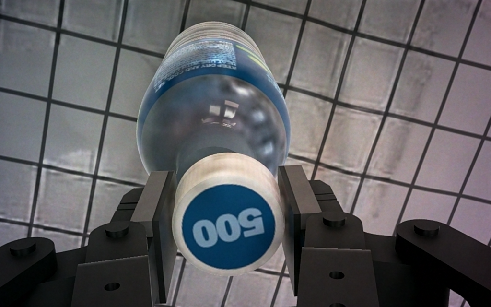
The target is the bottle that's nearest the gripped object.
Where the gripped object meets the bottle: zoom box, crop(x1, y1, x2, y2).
crop(120, 90, 320, 290)
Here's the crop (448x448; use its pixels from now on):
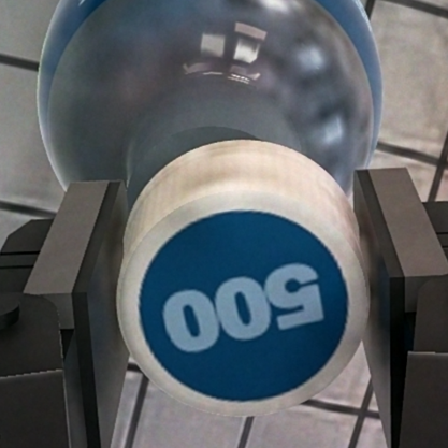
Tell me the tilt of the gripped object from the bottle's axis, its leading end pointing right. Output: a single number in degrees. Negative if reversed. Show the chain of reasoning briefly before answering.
Leading end at [242, 252]
10 mm back along its center line: [243, 283]
If it were straight, that would be at [244, 286]
The difference has a component of 1.3 px left
At about 8.08 px/mm, that's 1.3 / 8.08 = 0.2 mm
Its back end leans asin(0.2 / 10) = 1° that way, so its leading end points right
=> +1
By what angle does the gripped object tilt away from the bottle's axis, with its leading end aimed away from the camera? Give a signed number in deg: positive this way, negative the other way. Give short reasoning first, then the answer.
If it were straight, the gripped object would be seen about 25° from end-on
It's seen about 23° from end-on
Its back end leans 25 - 23 = 2° towards the camera, so its leading end points away from the camera
=> +2
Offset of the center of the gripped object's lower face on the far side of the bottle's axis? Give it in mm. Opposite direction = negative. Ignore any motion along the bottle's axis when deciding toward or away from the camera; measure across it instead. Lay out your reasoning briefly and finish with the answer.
Leading end at [242, 252], bottle at [212, 208]
Gap along the axis ≈ 14.9 mm
Pushed straight on, it lands at [239, 208]
Its miss has a component of 0.7 px away from the camera
Scale that way ≈ 6.44 px/mm
Offset = 0.7 / 6.44 = 0.1 mm
=> +0.1
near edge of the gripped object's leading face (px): [239, 139]
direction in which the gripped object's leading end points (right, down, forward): [-0.04, -0.30, 0.95]
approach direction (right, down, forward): [-0.06, -0.34, 0.94]
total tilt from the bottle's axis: 2°
